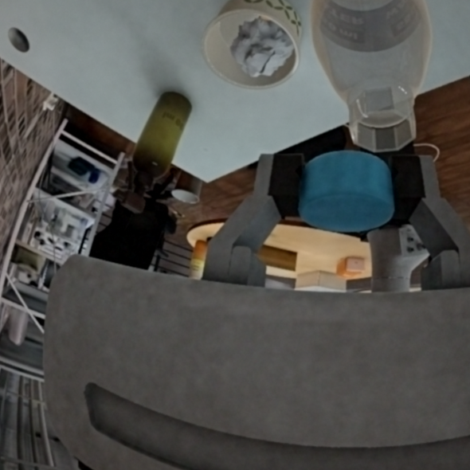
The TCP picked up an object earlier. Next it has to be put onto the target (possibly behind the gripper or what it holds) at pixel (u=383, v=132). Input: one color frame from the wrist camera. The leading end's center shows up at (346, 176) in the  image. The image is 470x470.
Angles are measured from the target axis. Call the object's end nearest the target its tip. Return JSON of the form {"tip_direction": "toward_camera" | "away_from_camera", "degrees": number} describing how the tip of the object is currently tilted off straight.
{"tip_direction": "away_from_camera", "degrees": 2}
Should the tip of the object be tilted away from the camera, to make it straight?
No
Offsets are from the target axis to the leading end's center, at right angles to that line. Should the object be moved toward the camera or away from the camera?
toward the camera
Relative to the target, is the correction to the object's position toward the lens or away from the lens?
Toward the lens
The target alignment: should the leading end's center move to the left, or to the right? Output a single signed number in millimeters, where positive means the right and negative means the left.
13.6
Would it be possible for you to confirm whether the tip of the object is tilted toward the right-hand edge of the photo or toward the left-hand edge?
It is tilted toward the left-hand edge.
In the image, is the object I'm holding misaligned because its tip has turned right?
No
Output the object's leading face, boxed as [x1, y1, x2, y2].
[301, 148, 390, 197]
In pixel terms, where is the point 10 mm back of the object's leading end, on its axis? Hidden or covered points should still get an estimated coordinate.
(346, 202)
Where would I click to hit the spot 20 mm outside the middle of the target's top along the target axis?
(386, 180)
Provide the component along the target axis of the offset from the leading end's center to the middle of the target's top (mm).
16.4
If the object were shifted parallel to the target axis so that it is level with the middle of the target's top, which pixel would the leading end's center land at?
(347, 138)
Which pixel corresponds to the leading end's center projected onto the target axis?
(385, 171)
